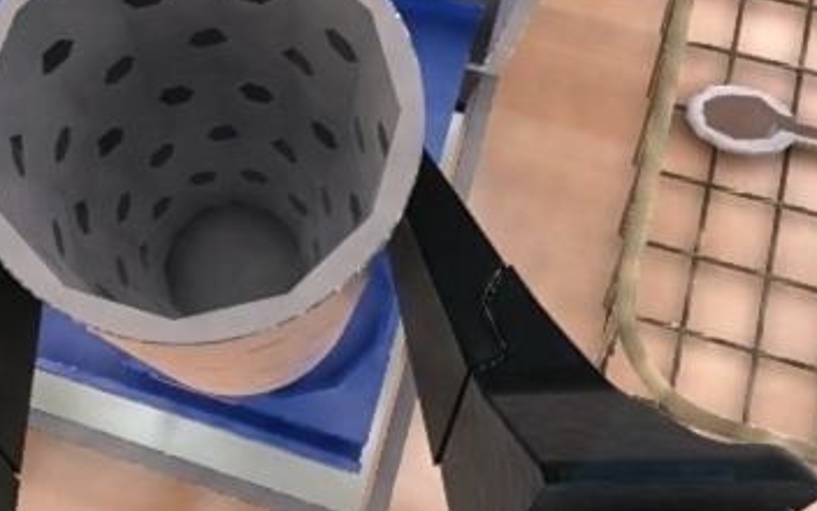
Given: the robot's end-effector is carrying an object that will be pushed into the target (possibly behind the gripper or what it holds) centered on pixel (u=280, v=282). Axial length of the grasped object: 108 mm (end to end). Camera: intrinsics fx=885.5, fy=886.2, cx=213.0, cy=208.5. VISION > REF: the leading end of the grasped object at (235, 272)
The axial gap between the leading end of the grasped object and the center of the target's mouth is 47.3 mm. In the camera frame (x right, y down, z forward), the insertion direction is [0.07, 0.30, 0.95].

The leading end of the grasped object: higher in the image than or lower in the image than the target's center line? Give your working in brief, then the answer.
Bottom at (235, 272), target at (280, 282)
Gap along the axis ≈ 47.3 mm
Pushed straight in, it lands at (242, 310)
Its miss has a component of 27.4 px down in the image
Scale that way ≈ 3.37 px/mm
Offset = 27.4 / 3.37 = 8.1 mm
Answer: lower
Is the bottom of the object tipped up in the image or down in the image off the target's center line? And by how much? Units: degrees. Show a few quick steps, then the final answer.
Bottom at (235, 272)
50 mm back along its center line: (219, 222)
If it were straight, that would be at (222, 209)
The difference has a component of 12.5 px down in the image
At about 5.13 px/mm, that's 12.5 / 5.13 = 2.4 mm
Its back end leans asin(2.4 / 50) = 3° that way, so its bottom points up in the image
Answer: up, 3°
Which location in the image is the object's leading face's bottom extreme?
(236, 395)
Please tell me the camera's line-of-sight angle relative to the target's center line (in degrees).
13°
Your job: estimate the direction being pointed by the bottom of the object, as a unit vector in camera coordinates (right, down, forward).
[0.08, 0.26, 0.96]
